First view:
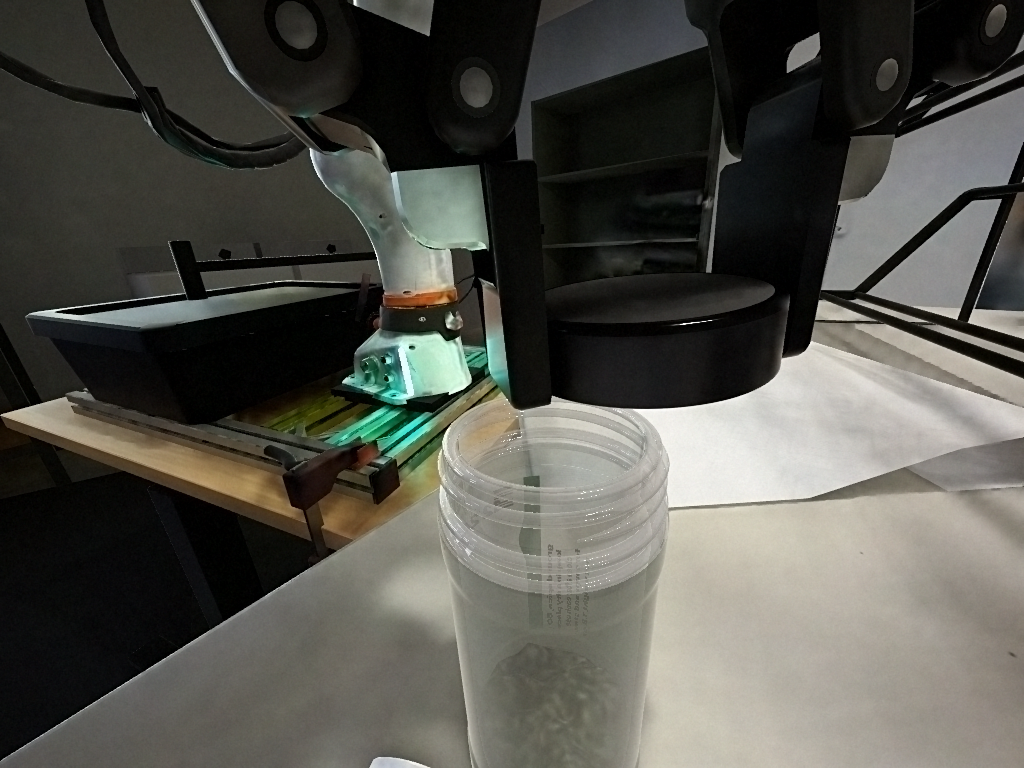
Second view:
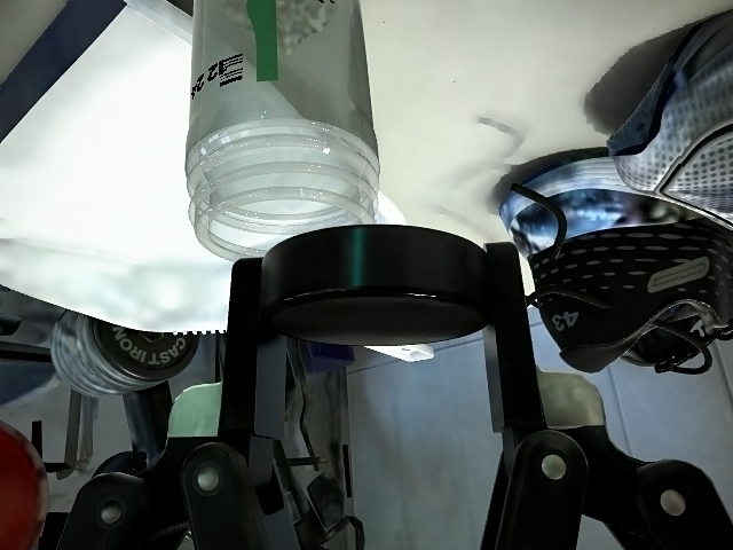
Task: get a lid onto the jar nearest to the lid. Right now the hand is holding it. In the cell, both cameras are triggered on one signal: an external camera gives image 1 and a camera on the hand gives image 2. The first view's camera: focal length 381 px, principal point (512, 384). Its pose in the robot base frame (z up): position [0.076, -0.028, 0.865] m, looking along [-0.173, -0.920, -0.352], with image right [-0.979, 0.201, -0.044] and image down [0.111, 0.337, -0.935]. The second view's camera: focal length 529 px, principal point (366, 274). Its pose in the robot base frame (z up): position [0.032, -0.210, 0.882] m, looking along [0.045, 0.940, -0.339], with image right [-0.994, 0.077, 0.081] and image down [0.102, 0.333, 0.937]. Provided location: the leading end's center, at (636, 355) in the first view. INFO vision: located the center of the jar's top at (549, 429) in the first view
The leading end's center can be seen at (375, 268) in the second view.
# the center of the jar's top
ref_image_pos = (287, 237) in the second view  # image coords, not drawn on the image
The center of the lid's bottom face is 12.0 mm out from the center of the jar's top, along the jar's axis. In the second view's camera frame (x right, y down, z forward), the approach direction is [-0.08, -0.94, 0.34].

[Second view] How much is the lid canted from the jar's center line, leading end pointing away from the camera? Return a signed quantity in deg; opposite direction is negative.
-2
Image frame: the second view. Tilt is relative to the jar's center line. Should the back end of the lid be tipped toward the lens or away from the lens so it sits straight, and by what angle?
Toward the lens, 2°
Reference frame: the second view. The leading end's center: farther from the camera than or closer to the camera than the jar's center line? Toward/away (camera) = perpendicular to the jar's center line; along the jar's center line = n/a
Closer
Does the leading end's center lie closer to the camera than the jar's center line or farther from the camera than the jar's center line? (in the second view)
Closer
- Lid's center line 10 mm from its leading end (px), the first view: (636, 308)
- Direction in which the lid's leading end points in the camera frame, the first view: [0.12, 0.92, 0.38]
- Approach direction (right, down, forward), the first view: [0.04, 0.93, 0.35]
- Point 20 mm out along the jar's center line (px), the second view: (289, 317)
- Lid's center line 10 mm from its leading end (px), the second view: (375, 311)
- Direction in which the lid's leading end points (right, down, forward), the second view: [0.00, -0.95, 0.32]
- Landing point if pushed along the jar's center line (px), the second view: (371, 220)
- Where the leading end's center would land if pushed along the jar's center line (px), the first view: (632, 407)
